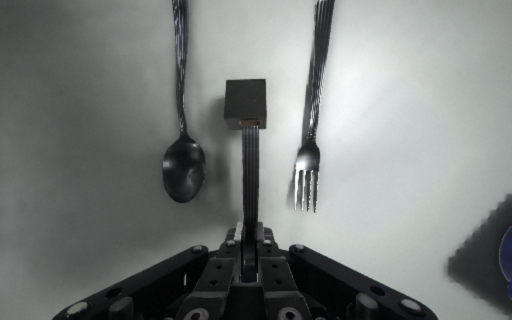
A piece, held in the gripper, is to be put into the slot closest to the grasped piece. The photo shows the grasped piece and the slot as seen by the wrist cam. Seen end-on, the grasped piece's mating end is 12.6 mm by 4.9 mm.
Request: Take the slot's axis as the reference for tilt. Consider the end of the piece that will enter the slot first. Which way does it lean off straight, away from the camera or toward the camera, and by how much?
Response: Toward the camera, 35°
